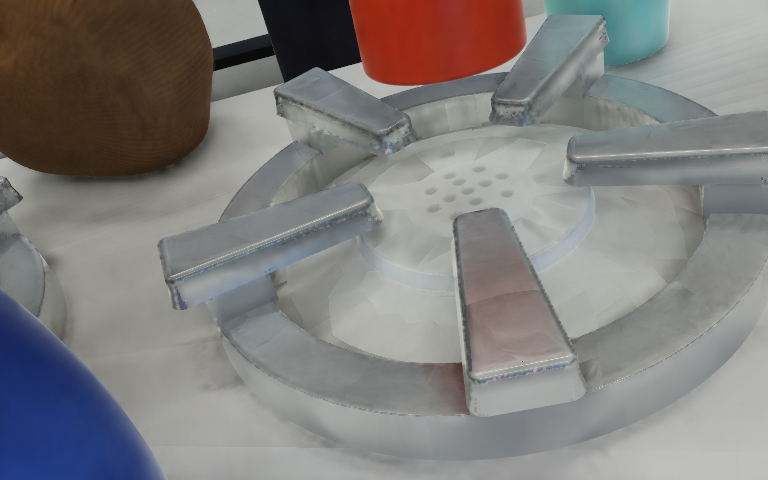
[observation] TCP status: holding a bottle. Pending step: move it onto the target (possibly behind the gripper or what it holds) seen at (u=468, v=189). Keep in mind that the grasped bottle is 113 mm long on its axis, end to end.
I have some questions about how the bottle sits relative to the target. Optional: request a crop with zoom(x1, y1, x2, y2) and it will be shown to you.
zoom(270, 0, 650, 380)
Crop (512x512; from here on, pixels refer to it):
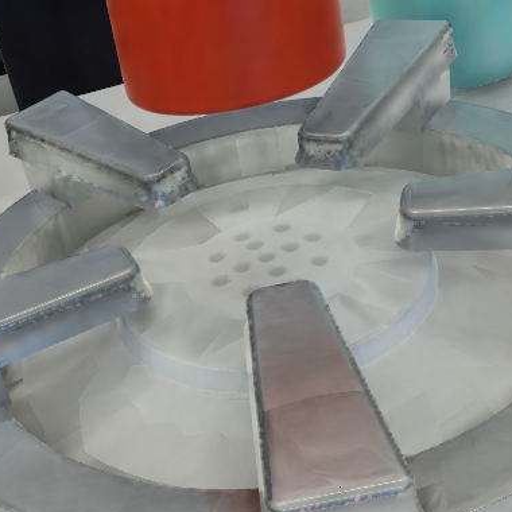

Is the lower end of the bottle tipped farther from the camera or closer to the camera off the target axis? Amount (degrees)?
6 degrees closer

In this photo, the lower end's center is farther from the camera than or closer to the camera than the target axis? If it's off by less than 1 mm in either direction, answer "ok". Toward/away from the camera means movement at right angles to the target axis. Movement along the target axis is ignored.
Farther
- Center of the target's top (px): [267, 254]
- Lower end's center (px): [235, 77]
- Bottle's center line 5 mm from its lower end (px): [230, 46]
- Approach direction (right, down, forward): [0.21, 0.79, 0.58]
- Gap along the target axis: 31.4 mm
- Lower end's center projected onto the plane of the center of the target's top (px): [263, 239]
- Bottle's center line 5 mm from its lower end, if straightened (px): [230, 48]
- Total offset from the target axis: 5.1 mm
